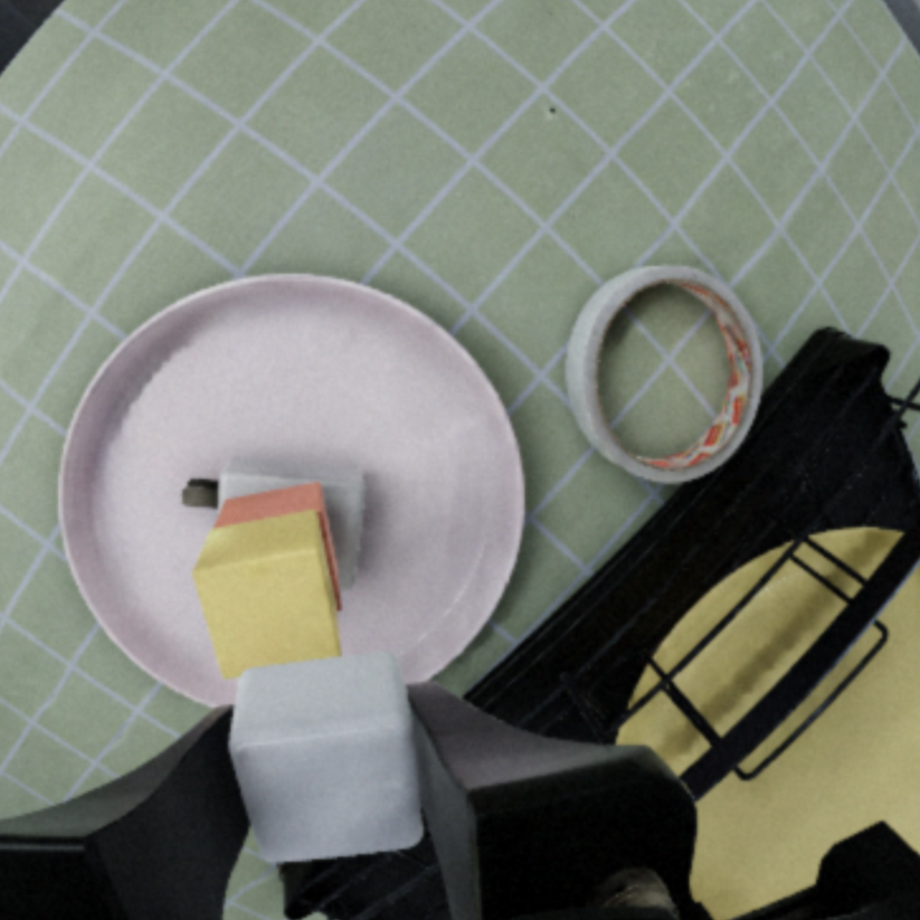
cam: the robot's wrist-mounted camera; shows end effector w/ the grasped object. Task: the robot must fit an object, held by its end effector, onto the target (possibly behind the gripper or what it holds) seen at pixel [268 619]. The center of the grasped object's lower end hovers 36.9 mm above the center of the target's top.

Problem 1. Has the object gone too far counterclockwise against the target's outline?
No
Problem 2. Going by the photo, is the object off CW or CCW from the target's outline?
It's off 3° CW.
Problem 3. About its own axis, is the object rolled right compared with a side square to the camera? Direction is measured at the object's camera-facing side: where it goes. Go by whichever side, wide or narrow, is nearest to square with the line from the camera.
No
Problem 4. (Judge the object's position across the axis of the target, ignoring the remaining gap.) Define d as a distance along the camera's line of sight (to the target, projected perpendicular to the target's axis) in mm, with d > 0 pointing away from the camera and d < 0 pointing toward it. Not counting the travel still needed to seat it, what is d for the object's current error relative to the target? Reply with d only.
5.5
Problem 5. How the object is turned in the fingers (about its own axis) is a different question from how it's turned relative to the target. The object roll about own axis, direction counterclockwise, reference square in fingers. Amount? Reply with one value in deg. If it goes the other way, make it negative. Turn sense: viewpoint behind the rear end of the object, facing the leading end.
-1
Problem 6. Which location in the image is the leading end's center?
(328, 719)
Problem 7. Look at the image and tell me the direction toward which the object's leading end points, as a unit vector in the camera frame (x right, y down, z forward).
[-0.03, -0.36, 0.93]
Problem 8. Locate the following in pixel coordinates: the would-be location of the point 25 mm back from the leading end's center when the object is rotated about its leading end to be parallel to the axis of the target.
(331, 796)
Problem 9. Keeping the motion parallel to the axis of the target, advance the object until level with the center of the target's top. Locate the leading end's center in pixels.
(324, 639)
